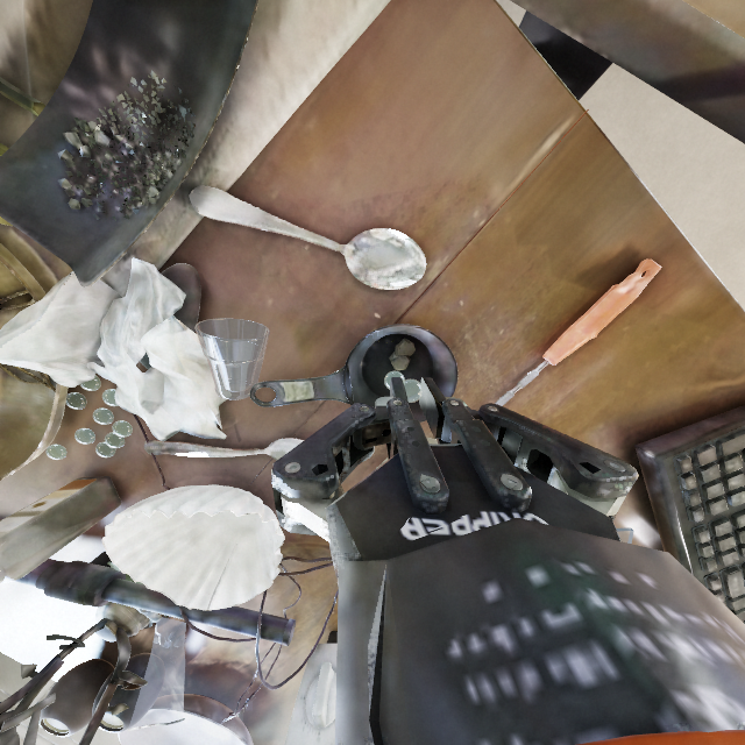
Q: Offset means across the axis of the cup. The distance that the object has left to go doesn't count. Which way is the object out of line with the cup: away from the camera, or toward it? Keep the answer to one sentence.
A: It is out of line away from the camera.
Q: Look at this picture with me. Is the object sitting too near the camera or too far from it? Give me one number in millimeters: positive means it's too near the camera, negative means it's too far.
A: -5 mm
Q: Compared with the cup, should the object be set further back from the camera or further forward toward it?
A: Further forward
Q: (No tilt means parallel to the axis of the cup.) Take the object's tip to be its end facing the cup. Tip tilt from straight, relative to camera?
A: 14° toward the camera.
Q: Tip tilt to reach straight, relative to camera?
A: 14° away from the camera.
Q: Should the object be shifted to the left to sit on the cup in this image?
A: Yes
